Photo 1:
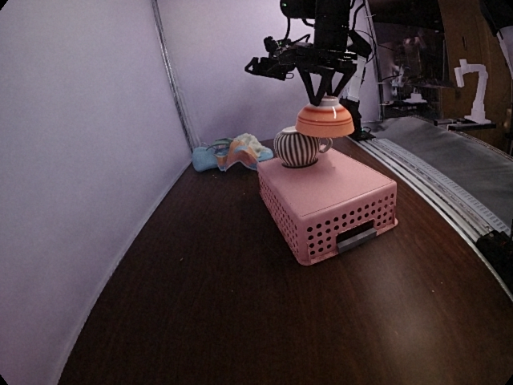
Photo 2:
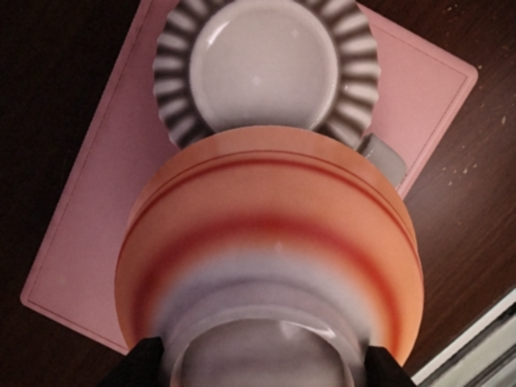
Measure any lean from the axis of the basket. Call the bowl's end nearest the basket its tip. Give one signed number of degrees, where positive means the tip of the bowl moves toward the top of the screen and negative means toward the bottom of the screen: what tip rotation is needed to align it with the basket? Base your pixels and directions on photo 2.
-7.9

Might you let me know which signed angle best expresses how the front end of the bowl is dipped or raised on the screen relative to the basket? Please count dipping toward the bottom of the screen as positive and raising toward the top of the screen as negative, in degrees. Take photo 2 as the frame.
-7.9°

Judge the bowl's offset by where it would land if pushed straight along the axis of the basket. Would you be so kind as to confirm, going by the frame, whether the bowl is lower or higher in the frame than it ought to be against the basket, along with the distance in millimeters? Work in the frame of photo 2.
Lower, 12.5 mm

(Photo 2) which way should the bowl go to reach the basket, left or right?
left

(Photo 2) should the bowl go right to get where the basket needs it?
no

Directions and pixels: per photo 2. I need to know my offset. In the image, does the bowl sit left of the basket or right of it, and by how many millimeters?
Right of it, 27.5 mm
